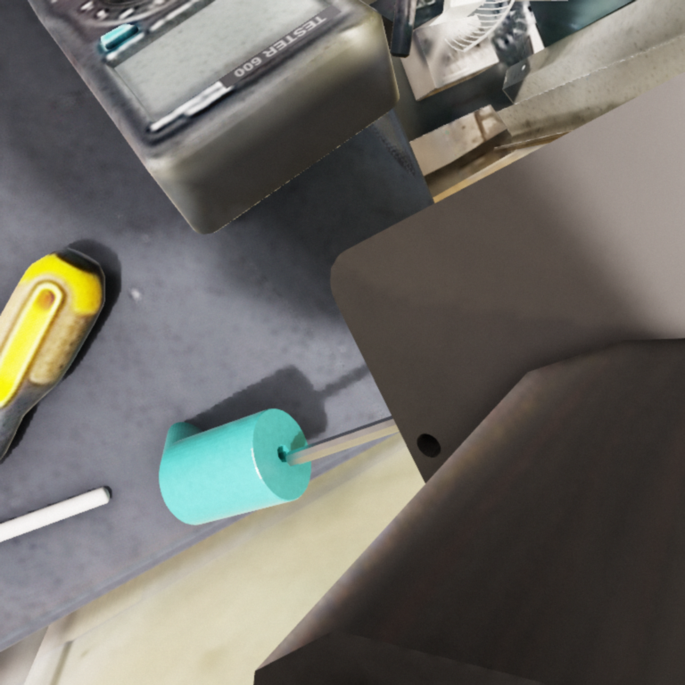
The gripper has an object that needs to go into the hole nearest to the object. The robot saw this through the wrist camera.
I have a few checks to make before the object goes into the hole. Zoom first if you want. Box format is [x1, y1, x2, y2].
[250, 400, 370, 520]
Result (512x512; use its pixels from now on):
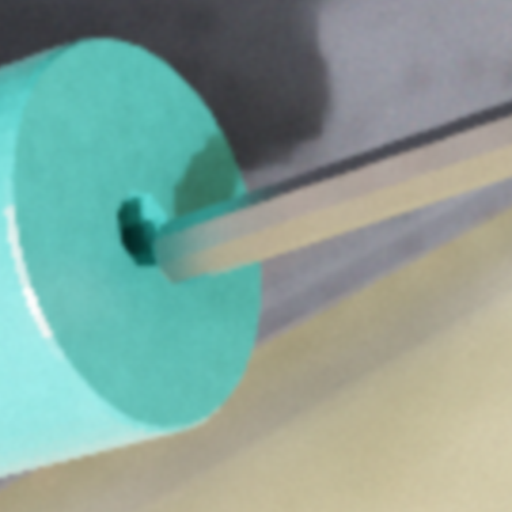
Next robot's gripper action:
Swing the object's rear end 2° toward the bottom of the picture and 2° toward the viewer, pivoting on its leading end. Move the object 2.6 mm toward the top of the picture and 1.6 mm away from the viewer. Then guide it straight in.
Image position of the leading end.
(166, 257)
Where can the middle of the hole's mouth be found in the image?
(143, 229)
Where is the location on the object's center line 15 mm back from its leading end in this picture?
(325, 201)
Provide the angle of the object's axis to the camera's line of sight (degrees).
57°
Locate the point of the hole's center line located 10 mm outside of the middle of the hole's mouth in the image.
(245, 198)
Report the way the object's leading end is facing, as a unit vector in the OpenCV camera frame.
[-0.83, 0.36, 0.42]
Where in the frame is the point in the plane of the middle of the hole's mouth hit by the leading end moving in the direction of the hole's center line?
(140, 264)
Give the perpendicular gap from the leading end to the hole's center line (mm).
3.0 mm
